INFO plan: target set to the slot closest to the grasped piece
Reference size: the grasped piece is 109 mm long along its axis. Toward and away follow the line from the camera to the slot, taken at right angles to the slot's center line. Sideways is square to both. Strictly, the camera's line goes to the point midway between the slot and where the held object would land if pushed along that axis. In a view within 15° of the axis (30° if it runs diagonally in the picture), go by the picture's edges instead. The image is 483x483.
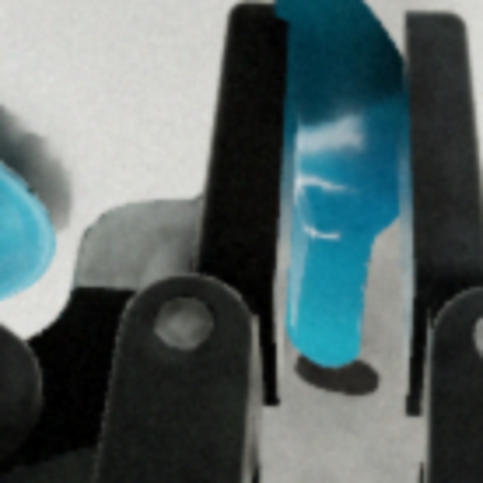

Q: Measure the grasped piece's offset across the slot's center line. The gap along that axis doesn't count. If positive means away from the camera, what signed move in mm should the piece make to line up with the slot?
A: +3 mm
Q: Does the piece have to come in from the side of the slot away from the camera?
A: No
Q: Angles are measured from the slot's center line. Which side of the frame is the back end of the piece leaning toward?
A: Right
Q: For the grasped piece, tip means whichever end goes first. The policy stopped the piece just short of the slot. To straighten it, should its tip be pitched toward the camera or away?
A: Its tip should be pitched toward the camera.
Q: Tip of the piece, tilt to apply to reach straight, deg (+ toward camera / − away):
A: 5.2°
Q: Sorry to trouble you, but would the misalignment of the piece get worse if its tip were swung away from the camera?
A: Yes
